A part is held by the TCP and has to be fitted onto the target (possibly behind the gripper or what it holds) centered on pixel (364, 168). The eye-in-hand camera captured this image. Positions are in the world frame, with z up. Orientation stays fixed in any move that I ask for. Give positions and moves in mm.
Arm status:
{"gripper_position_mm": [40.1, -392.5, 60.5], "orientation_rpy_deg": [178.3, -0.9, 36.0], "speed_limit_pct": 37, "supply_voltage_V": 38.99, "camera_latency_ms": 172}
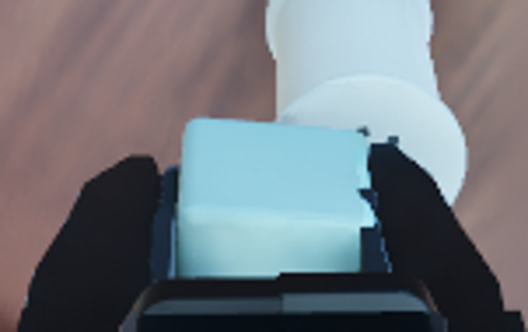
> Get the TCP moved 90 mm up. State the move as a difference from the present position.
[0.0, 0.0, 90.0]
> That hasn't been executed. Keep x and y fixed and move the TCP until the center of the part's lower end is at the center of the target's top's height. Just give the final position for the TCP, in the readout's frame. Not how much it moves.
[40.1, -392.5, 53.8]
